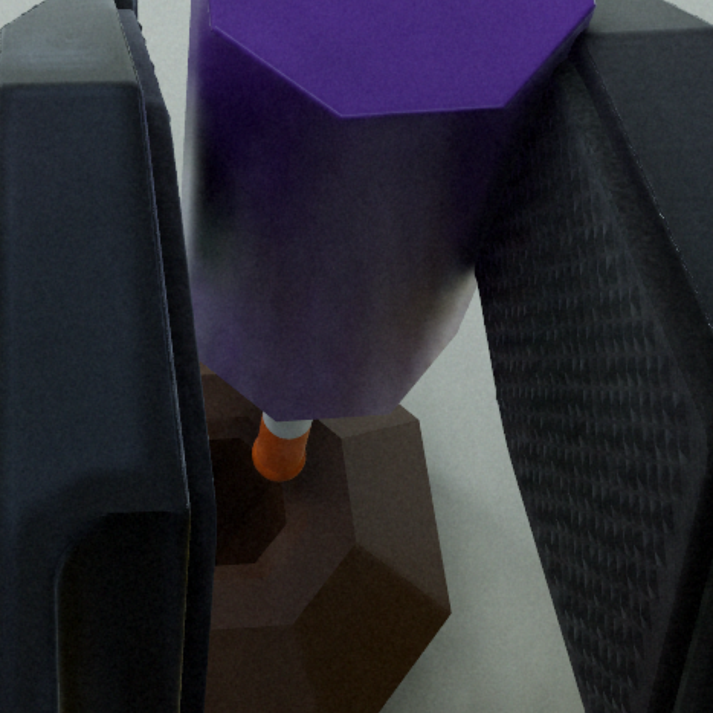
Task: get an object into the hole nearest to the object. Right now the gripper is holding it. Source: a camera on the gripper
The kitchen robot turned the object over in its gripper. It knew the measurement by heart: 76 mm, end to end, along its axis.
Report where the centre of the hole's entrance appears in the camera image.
(224, 497)
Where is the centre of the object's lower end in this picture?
(276, 462)
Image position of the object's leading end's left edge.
(252, 463)
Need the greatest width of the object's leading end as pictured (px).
50
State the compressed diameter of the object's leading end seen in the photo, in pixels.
47
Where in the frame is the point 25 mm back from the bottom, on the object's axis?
(301, 354)
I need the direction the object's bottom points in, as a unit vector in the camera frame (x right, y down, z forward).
[0.02, 0.50, 0.87]
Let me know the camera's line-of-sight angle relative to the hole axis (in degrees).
16
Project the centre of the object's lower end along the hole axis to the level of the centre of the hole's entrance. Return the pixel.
(274, 466)
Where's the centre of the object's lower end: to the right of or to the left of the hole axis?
Right
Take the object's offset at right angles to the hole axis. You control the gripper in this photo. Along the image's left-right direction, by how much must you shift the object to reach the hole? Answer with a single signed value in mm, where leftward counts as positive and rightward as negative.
+5 mm
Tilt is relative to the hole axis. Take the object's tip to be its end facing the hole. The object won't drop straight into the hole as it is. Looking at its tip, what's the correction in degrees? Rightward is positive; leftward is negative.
-6°
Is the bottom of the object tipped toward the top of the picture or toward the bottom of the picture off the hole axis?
Down
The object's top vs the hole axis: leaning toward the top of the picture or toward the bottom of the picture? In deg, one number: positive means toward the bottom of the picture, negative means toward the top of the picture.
-3
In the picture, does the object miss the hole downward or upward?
It misses upward in the picture.
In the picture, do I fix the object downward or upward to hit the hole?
Fix it downward in the picture.
